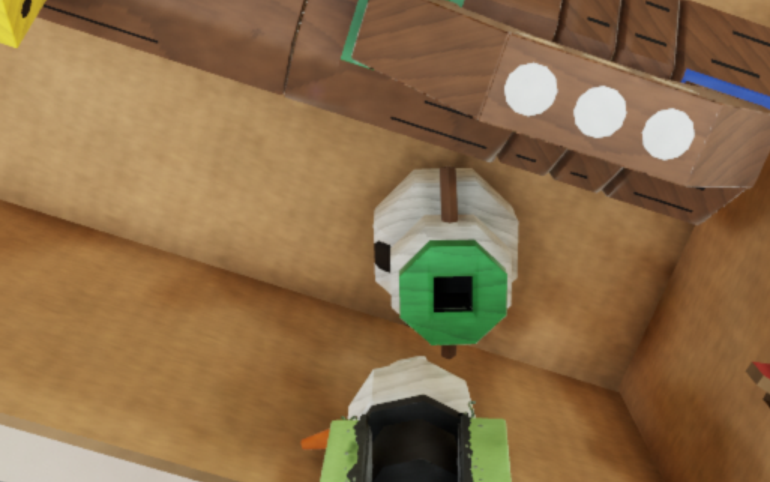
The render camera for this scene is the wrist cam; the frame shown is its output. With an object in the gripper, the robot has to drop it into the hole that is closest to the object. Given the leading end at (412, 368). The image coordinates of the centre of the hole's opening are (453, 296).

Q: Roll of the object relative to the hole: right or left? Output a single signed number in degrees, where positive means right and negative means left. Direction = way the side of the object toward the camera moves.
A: -13

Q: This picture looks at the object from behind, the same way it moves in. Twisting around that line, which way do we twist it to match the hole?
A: Clockwise.

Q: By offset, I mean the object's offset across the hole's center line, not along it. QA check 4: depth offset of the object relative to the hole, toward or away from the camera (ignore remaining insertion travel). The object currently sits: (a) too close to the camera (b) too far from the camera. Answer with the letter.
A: b

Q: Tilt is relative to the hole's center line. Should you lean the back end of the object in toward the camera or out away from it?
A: toward

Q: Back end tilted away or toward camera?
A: away

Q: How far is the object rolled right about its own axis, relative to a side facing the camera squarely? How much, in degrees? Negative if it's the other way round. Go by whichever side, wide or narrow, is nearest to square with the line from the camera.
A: -13

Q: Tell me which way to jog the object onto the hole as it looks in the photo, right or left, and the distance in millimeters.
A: Right, 10.9 millimeters

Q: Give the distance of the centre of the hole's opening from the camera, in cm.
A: 20.4 cm

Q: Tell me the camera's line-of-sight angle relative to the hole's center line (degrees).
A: 23 degrees

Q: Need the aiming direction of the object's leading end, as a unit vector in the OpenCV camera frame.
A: [0.01, -0.38, 0.93]

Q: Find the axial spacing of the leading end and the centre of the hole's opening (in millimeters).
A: 15.0 mm

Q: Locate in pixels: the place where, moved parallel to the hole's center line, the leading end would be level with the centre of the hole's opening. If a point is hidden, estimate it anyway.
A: (410, 338)

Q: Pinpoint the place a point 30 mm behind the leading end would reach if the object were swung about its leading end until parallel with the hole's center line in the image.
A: (415, 444)
